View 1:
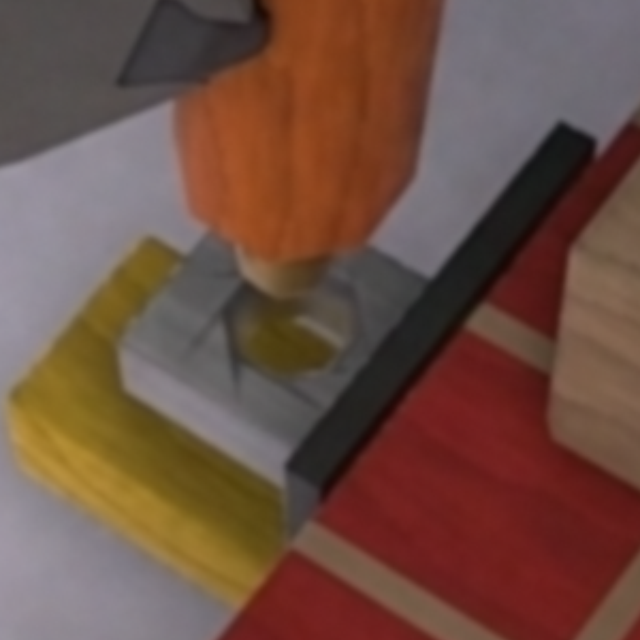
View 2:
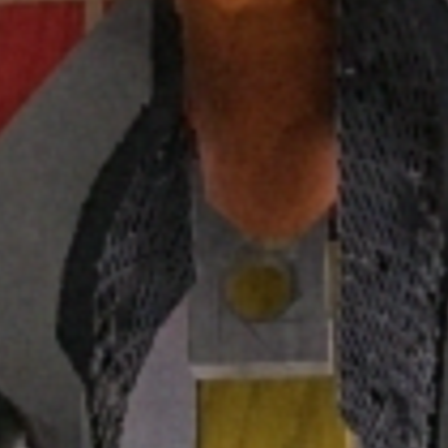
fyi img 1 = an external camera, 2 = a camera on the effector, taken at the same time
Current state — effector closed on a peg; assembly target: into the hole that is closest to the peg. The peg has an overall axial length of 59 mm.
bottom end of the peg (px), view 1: (284, 276)
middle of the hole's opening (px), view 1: (291, 320)
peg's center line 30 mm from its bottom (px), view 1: (302, 28)
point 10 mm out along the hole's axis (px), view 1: (288, 242)
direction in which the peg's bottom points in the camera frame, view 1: [0.11, 0.38, 0.92]
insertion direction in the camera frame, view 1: [0.15, 0.47, 0.87]
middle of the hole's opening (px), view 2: (257, 283)
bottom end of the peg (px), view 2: (276, 235)
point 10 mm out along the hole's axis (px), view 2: (249, 258)
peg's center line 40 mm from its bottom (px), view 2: (263, 55)
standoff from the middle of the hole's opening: 12 mm
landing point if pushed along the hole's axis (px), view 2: (284, 265)
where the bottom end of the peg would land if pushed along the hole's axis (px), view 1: (287, 367)
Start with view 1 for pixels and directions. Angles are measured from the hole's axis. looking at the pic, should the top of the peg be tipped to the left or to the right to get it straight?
left
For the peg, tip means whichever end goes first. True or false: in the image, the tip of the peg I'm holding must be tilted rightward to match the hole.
True
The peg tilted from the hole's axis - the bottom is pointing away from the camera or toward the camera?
away
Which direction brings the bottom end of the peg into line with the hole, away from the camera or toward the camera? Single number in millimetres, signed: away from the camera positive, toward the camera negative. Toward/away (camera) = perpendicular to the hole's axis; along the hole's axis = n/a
4
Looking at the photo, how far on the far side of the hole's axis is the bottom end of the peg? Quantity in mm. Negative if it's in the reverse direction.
-4
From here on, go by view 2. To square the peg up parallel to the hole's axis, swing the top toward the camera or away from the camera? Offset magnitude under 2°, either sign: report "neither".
toward
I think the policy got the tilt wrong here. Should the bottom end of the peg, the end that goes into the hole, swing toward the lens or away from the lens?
away
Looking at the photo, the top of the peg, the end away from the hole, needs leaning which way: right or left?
left
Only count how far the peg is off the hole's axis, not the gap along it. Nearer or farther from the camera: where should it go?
nearer
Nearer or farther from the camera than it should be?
farther
